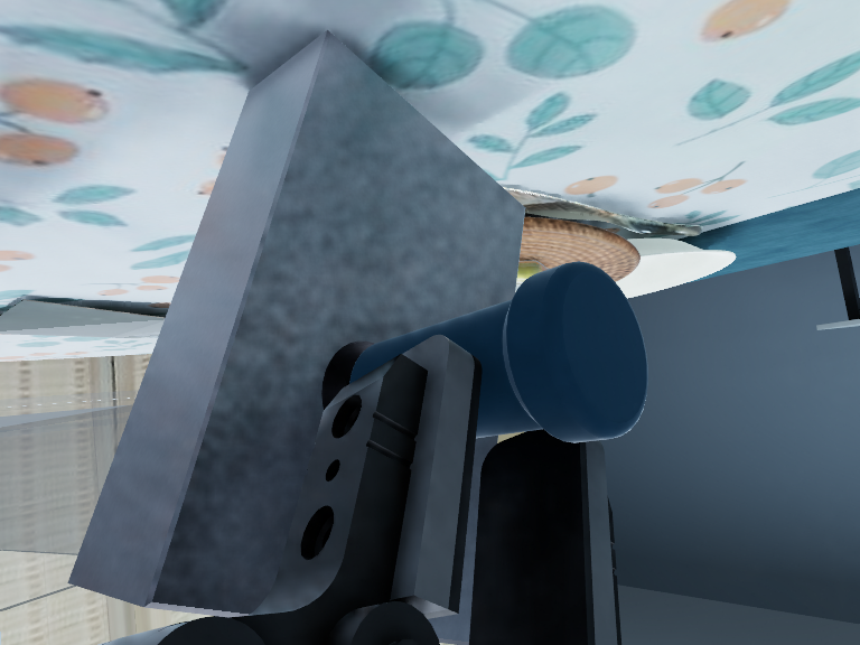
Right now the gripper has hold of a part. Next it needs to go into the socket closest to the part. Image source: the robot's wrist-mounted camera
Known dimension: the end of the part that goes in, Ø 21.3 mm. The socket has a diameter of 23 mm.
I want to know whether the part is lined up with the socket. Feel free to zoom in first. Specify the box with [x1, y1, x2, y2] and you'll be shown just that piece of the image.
[220, 160, 650, 590]
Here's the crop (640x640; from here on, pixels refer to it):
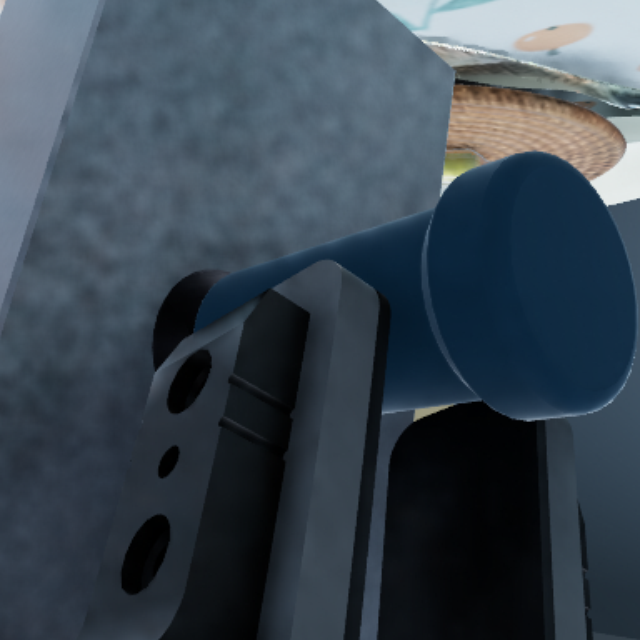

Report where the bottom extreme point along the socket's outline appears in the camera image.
[230, 435]

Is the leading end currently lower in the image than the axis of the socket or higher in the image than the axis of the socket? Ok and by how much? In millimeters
0 mm

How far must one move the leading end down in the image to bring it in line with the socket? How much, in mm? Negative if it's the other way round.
0

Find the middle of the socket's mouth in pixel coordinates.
[219, 351]

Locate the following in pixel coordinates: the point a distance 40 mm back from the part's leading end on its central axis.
[505, 292]

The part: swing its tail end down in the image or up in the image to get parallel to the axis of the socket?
Down

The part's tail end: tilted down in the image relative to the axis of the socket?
No

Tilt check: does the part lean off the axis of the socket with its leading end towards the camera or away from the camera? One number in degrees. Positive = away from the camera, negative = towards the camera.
2.0

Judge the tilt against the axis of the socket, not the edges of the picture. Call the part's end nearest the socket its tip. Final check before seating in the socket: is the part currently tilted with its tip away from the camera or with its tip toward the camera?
It is tilted with its tip 2.0° away from the camera.

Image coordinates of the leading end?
[256, 349]

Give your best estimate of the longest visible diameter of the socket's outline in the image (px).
167 px

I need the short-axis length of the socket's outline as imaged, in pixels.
125 px

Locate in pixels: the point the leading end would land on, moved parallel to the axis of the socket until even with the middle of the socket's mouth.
[221, 353]

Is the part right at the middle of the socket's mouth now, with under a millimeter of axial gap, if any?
No
